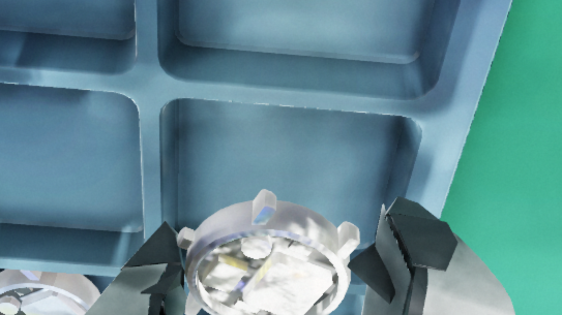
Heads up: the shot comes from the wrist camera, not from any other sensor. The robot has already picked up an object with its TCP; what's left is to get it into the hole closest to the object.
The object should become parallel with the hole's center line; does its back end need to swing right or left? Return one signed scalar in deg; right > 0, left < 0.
0

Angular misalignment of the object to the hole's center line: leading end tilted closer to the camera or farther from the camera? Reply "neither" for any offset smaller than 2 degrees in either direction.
neither

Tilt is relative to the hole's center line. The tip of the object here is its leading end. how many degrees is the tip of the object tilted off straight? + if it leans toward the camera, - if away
+2°

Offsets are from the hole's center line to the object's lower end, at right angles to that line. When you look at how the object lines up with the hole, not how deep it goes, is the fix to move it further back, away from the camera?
Yes

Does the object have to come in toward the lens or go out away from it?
out
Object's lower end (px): (268, 251)
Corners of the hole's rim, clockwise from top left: (160, 96), (425, 118), (378, 285), (163, 269)
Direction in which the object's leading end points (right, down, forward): [0.03, -0.69, 0.73]
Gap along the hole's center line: 25.3 mm
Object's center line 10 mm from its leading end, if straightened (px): (267, 284)
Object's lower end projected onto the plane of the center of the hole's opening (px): (271, 178)
